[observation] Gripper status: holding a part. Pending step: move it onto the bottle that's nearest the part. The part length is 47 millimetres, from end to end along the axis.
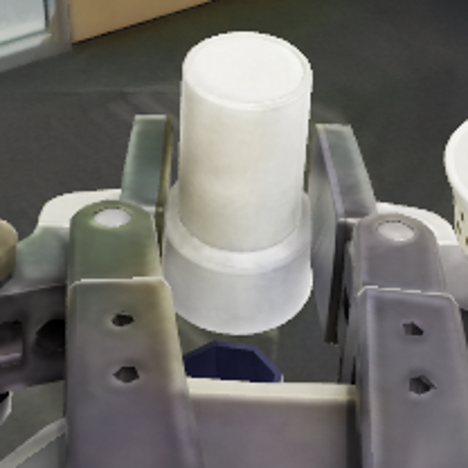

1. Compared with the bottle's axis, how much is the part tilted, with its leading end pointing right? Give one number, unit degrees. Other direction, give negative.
-3.9
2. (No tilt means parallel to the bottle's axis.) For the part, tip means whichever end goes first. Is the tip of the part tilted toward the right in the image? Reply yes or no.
no
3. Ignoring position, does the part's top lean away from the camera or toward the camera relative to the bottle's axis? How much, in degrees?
Toward, 8.9°
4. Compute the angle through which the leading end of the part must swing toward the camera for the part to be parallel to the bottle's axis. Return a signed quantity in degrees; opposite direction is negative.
8.9
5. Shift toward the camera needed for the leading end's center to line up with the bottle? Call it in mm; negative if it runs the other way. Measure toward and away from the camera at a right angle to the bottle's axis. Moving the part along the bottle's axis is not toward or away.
1.6
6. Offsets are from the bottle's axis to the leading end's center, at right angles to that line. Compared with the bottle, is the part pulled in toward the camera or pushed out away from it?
Pushed out
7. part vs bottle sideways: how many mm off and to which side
2.9 mm, right
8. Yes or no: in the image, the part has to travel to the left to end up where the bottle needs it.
Yes
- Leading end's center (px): (234, 272)
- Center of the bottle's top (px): (223, 382)
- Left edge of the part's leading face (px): (156, 272)
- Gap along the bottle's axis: 24.0 mm
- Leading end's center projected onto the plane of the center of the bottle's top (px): (237, 375)
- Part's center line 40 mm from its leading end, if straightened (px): (229, 80)
